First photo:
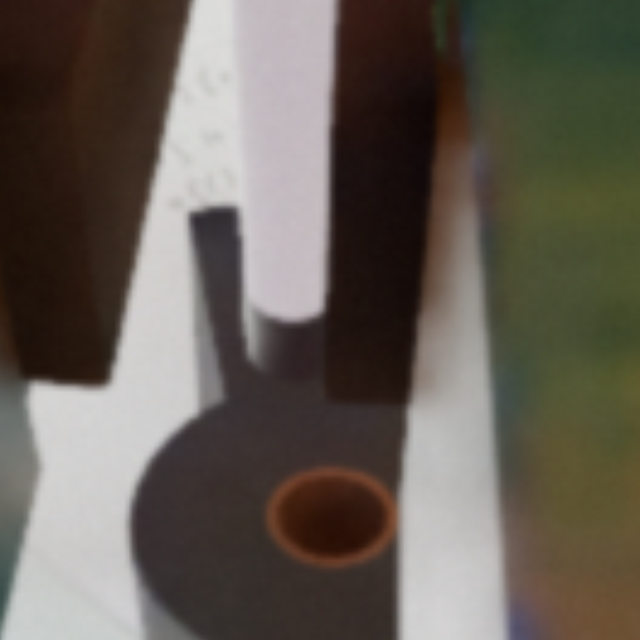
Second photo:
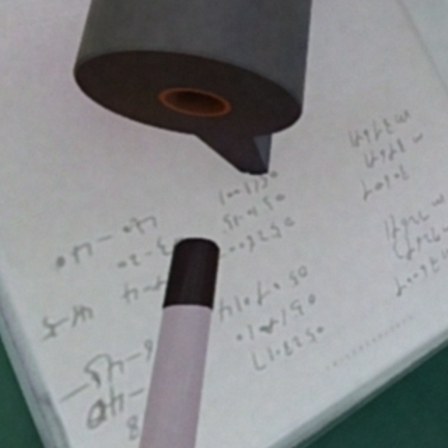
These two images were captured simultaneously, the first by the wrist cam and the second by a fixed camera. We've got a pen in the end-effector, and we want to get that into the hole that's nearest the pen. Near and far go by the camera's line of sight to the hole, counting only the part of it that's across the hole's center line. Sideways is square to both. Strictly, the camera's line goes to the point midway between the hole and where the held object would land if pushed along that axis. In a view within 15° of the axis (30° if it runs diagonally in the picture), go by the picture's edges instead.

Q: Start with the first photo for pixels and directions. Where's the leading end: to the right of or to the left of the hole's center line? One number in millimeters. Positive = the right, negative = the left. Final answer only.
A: -4.3

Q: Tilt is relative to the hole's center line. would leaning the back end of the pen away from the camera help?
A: yes

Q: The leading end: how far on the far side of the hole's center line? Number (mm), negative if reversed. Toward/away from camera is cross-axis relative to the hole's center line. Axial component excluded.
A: -0.4
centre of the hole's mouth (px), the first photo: x=332, y=515
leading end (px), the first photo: x=292, y=350
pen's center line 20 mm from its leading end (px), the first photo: x=291, y=231
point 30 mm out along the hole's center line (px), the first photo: x=340, y=333
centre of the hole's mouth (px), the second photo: x=195, y=103
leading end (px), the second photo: x=197, y=243
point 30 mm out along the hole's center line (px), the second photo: x=171, y=254
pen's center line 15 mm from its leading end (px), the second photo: x=185, y=328
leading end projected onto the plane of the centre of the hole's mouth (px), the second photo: x=218, y=105
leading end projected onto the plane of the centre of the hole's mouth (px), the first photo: x=290, y=517
